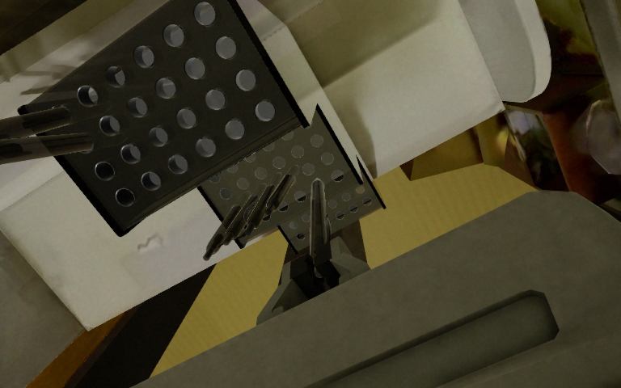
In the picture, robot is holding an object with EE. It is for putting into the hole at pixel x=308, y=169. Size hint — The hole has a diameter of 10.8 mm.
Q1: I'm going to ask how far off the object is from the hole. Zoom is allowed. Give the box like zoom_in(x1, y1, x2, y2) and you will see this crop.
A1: zoom_in(280, 140, 380, 240)
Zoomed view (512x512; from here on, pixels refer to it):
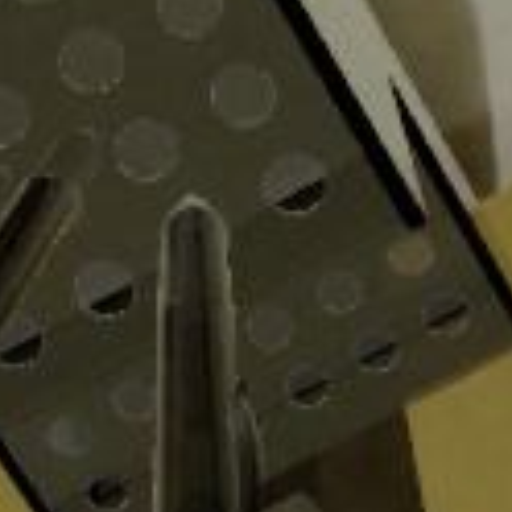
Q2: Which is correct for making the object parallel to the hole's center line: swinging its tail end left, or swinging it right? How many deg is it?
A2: 2° left
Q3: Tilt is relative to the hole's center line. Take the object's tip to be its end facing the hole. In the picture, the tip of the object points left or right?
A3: left
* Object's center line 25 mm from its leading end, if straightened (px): (187, 249)
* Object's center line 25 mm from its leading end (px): (194, 257)
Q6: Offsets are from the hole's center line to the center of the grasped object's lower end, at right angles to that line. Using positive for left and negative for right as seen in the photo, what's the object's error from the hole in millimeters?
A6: -10 mm
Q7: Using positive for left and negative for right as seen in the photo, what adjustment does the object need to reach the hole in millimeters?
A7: +10 mm
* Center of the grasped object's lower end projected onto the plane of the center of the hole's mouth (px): (199, 148)
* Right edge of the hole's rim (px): (176, 152)
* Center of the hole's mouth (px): (145, 152)
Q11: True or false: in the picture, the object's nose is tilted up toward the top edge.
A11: True
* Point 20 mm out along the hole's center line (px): (139, 180)
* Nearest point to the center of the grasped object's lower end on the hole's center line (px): (133, 208)
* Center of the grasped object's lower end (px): (192, 204)
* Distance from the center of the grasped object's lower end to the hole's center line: 10 mm
